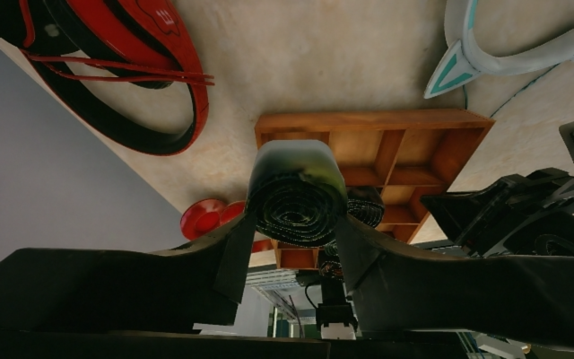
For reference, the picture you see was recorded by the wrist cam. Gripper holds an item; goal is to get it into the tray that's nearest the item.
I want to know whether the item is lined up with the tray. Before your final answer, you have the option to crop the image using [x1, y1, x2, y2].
[190, 40, 380, 230]
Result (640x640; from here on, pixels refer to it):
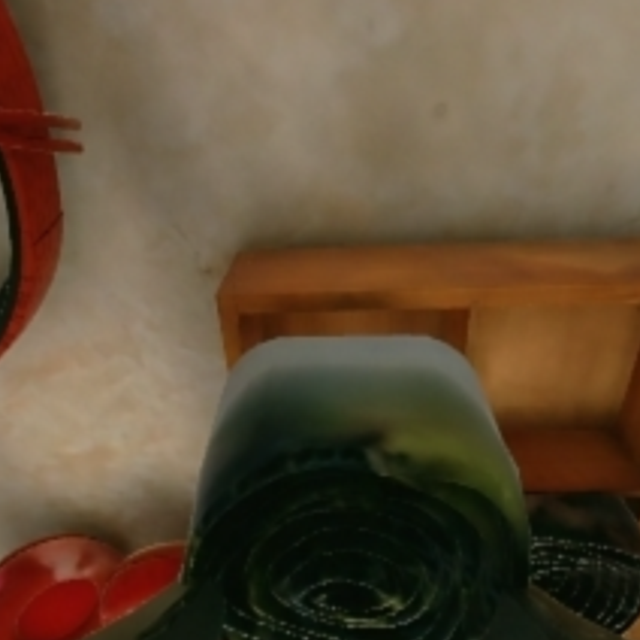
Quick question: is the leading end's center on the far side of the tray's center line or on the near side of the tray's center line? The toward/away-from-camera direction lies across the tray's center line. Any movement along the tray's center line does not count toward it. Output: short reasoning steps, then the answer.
Leading end at [350, 449], tray at [354, 411]
Gap along the axis ≈ 40.7 mm
Pushed straight in, it lands at [351, 385]
Its miss has a component of 25.7 px to the near side
Scale that way ≈ 2.27 px/mm
Offset = 25.7 / 2.27 = 11.3 mm
Answer: Near side
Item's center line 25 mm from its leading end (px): [350, 500]
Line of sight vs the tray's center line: 32 deg
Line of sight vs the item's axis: 36 deg
